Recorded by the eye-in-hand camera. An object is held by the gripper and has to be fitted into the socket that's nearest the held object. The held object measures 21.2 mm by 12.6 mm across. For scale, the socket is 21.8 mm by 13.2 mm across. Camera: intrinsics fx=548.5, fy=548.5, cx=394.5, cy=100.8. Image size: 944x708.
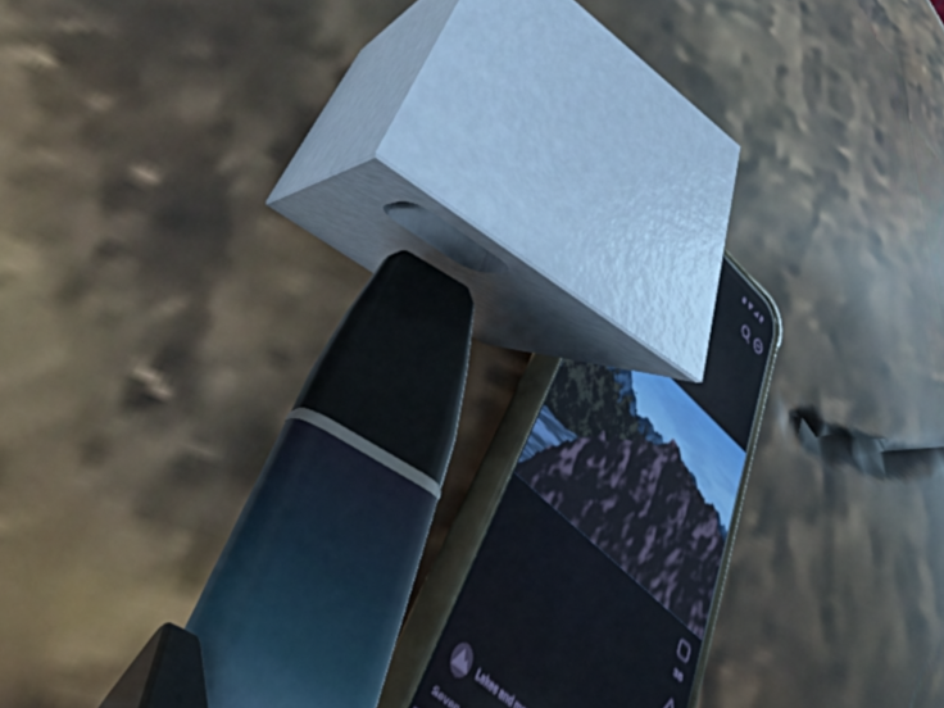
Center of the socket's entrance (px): (444, 238)
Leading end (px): (432, 272)
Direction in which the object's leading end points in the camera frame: [0.38, -0.67, 0.63]
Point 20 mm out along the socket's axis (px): (391, 360)
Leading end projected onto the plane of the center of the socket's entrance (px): (444, 243)
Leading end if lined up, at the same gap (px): (431, 267)
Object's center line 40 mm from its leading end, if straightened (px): (307, 559)
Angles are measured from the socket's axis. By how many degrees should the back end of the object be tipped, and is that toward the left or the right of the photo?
2°, toward the left.
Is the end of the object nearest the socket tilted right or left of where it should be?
left
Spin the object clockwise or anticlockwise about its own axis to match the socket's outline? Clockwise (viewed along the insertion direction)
Clockwise
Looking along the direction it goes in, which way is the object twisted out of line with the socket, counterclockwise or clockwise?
It's twisted 12° counterclockwise out of line.
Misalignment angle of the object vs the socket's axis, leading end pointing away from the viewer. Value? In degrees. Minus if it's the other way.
11
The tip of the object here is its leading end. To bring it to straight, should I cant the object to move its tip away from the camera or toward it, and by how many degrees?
Tip toward the camera, 11°
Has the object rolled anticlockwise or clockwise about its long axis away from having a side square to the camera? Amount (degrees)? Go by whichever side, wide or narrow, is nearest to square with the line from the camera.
Clockwise, 16 degrees
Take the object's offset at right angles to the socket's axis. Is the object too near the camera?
No
